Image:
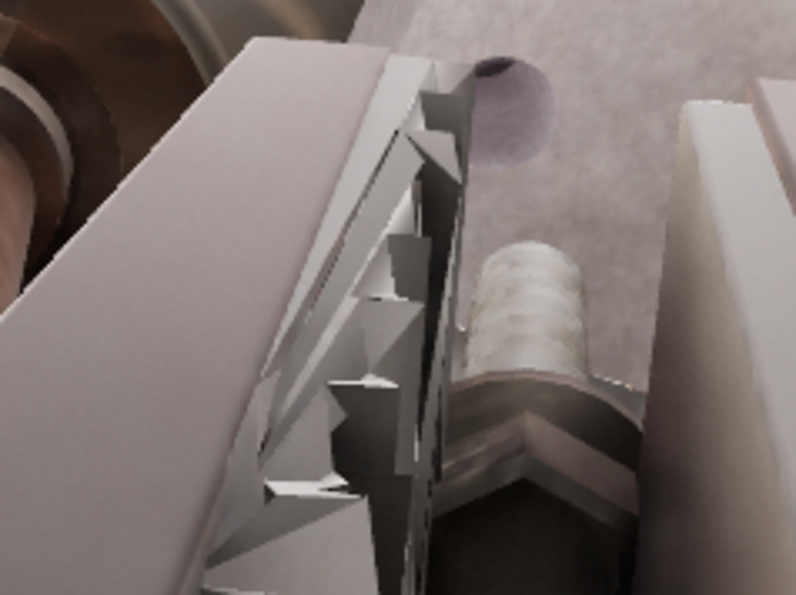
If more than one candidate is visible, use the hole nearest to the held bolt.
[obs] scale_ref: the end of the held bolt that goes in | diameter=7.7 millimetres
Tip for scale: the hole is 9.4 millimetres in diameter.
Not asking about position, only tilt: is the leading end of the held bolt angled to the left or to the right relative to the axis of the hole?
right
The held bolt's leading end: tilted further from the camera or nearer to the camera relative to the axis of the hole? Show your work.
If it were straight, the held bolt would be seen about 30° from end-on
It's seen about 21° from end-on
Its tail end leans 30 - 21 = 9° nearer to the camera, so its leading end points further from the camera
Answer: further
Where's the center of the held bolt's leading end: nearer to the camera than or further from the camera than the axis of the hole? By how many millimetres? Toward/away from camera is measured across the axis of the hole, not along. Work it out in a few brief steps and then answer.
Leading end at (528, 296), hole at (499, 114)
Gap along the axis ≈ 24.0 mm
Pushed straight in, it lands at (495, 149)
Its miss has a component of 33.9 px further from the camera
Scale that way ≈ 11.61 px/mm
Offset = 33.9 / 11.61 = 2.9 mm
Answer: further, 2.9 mm
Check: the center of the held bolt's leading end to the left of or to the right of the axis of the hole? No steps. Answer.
left
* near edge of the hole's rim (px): (486, 58)
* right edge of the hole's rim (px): (558, 100)
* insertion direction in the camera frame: [-0.10, -0.52, 0.85]
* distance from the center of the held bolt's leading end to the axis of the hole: 3.1 mm
